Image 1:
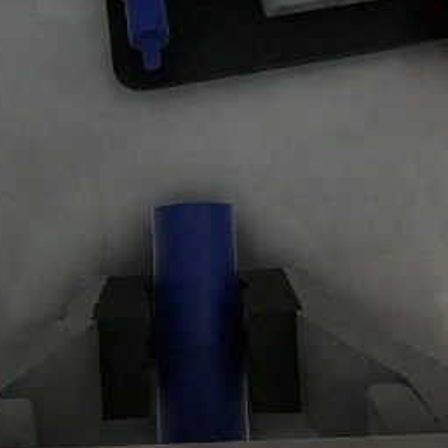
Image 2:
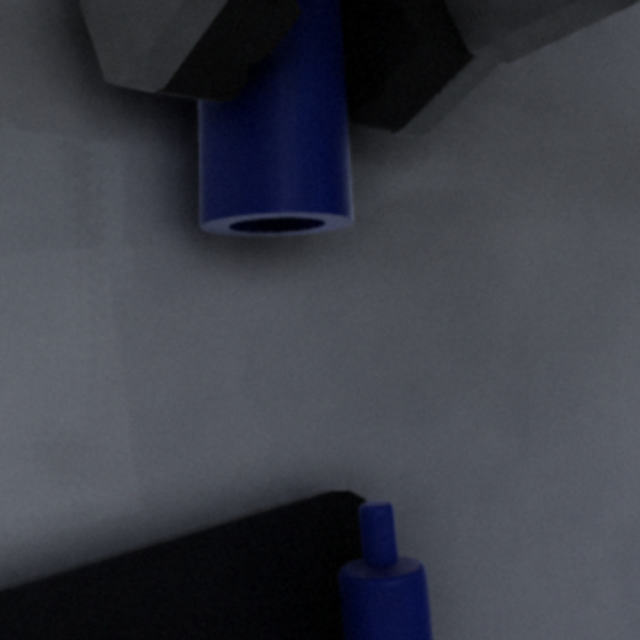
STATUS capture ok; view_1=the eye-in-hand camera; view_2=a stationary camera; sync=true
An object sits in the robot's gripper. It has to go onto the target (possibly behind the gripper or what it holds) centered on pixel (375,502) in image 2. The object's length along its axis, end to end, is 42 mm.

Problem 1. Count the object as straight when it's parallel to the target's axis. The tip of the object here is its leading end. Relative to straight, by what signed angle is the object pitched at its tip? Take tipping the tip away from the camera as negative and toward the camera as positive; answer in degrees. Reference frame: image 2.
+6°
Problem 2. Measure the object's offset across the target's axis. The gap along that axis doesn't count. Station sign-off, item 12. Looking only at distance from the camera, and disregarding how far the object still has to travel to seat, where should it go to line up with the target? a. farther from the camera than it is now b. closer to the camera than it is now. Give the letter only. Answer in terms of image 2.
b
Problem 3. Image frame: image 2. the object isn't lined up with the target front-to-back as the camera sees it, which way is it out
back, away from the camera
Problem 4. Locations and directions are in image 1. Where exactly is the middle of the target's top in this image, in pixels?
(153, 66)
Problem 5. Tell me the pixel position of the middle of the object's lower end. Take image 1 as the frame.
(192, 208)
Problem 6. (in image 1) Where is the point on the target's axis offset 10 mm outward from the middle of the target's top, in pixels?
(158, 101)
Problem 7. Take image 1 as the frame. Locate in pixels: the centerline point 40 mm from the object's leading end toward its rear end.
(203, 431)
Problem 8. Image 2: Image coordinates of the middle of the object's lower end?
(276, 225)
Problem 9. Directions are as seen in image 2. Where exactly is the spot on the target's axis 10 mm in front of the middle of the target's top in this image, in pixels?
(365, 423)
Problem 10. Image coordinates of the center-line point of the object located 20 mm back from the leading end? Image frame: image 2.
(270, 63)
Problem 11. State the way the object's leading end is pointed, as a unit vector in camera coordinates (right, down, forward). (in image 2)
[0.04, 1.00, 0.00]
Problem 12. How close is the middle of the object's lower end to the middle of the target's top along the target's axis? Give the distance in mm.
35.4 mm
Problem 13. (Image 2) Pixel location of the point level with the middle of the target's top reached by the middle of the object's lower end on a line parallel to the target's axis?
(311, 504)
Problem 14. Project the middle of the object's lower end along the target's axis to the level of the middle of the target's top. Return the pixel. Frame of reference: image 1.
(169, 77)
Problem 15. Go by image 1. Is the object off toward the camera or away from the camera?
away from the camera
